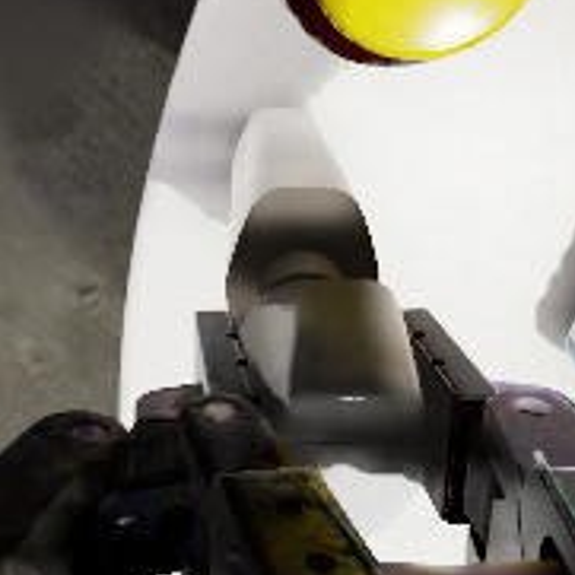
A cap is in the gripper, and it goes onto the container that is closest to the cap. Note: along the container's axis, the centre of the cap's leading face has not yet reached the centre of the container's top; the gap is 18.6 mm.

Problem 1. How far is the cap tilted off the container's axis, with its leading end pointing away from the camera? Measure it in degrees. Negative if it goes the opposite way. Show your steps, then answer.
If it were straight, the cap would be seen about 27° from end-on
It's seen about 53° from end-on
Its rear end leans 53 - 27 = 26° further from the camera, so its leading end points nearer to the camera
Answer: -26
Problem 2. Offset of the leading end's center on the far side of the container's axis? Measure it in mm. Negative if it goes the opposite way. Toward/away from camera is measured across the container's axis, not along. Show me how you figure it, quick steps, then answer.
Leading end at (315, 364), container at (307, 314)
Gap along the axis ≈ 18.6 mm
Pushed straight on, it lands at (307, 323)
Its miss has a component of 8.9 px further from the camera
Scale that way ≈ 4.61 px/mm
Offset = 8.9 / 4.61 = 1.9 mm
Answer: 1.9
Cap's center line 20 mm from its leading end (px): (334, 462)
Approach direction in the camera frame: [0.14, -0.34, 0.93]
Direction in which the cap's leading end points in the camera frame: [0.01, -0.71, 0.70]
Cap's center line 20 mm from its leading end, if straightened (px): (325, 421)
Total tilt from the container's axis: 27°
